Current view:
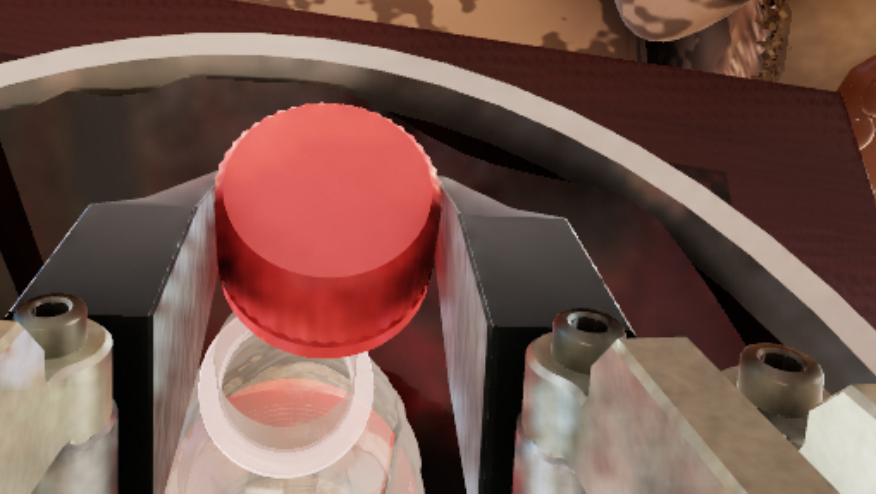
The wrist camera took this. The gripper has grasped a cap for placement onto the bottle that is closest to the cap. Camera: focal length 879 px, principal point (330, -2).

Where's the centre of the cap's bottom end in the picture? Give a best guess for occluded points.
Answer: (324, 255)

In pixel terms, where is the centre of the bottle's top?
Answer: (286, 380)

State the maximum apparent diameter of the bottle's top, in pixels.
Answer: 178

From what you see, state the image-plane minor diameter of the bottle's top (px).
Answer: 172

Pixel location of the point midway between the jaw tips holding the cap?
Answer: (327, 190)

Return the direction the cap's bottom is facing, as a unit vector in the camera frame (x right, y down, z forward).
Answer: [-0.03, 0.74, 0.67]

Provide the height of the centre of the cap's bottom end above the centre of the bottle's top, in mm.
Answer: 49

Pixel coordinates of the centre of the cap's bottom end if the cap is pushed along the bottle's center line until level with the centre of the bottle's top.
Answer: (319, 403)

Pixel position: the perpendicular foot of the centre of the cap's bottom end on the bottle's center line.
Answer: (282, 230)

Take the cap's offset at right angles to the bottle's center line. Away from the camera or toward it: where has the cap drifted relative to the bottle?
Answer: Toward it

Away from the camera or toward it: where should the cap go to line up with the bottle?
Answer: Away from it
